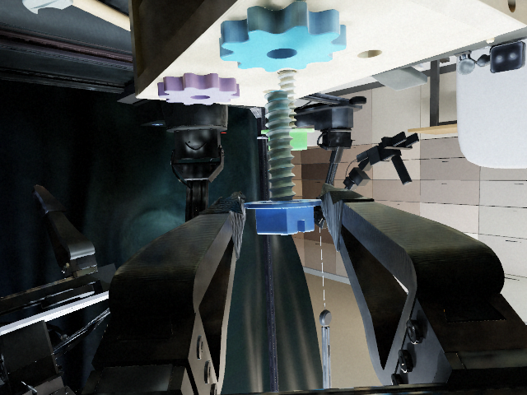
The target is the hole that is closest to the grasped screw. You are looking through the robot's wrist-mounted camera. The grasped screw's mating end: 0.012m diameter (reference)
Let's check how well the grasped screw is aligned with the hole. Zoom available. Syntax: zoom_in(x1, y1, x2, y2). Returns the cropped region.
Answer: zoom_in(160, 0, 370, 210)
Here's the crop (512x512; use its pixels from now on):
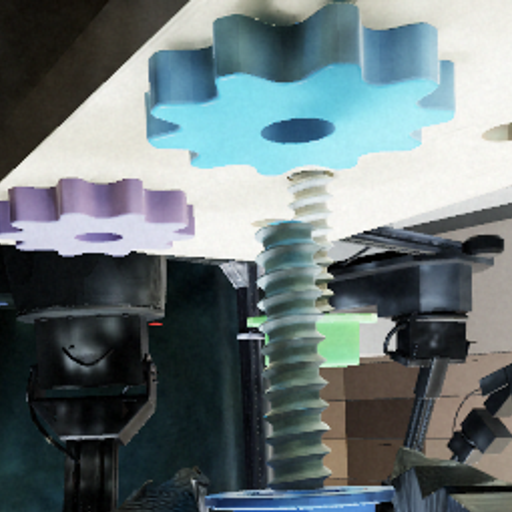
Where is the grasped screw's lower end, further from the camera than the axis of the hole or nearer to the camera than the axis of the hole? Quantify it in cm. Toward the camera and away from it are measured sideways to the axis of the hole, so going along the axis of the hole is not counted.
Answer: nearer, 0.20 cm
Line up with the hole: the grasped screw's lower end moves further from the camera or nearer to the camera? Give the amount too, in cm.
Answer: further, 0.20 cm
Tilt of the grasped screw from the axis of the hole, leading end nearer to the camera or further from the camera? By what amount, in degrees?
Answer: further, 4°
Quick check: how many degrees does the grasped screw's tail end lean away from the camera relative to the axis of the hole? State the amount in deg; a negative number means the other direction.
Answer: -4
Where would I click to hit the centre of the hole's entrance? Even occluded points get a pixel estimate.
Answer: (297, 131)
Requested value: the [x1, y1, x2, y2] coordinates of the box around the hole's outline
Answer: [260, 118, 335, 144]
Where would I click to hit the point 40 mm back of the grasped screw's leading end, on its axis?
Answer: (295, 453)
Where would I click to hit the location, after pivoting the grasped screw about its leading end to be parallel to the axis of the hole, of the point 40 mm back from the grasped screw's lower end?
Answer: (293, 452)
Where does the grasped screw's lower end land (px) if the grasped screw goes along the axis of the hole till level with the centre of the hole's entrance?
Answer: (280, 129)
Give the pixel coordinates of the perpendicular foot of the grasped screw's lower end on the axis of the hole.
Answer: (301, 228)
